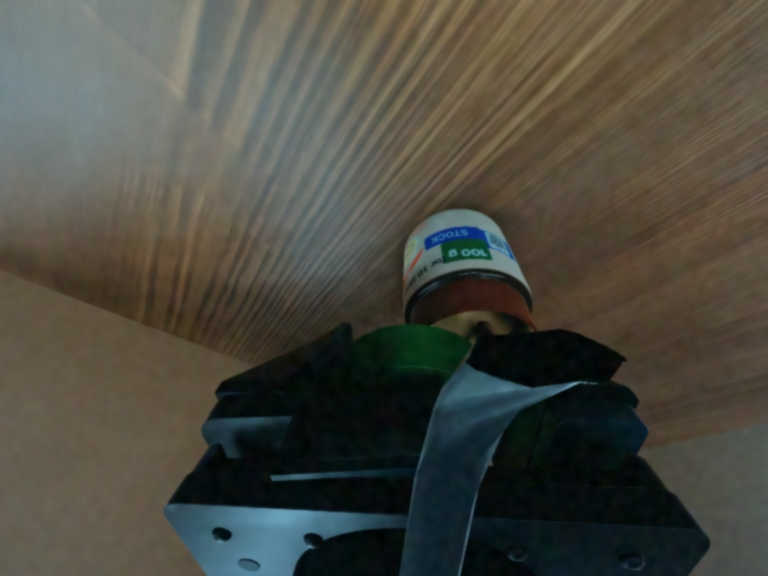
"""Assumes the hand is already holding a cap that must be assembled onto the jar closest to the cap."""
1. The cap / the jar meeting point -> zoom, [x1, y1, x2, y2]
[210, 160, 570, 520]
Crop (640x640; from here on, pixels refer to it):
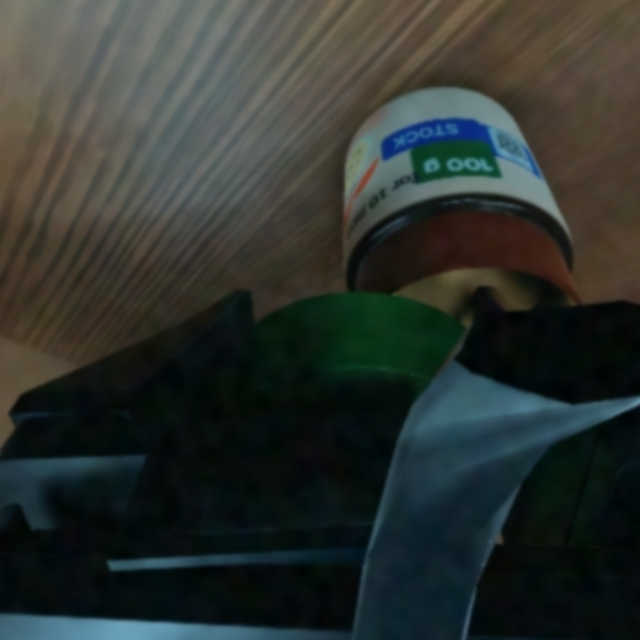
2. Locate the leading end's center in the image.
[358, 380]
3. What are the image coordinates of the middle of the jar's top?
[467, 337]
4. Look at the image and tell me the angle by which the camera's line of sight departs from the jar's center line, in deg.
56
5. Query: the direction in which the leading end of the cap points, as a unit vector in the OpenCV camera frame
[0.07, -0.62, 0.78]
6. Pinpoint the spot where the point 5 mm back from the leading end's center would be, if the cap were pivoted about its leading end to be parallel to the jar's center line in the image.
[359, 398]
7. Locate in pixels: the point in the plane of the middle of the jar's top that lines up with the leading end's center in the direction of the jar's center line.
[358, 347]
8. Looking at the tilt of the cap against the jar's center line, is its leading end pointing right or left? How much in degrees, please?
0 deg
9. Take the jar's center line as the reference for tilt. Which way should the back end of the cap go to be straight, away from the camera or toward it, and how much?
Away from the camera, 5 degrees.
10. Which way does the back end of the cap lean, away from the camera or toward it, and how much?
Toward the camera, 5 degrees.
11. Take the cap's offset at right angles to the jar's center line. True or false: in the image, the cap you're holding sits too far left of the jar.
True
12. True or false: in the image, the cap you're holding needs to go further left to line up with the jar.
False
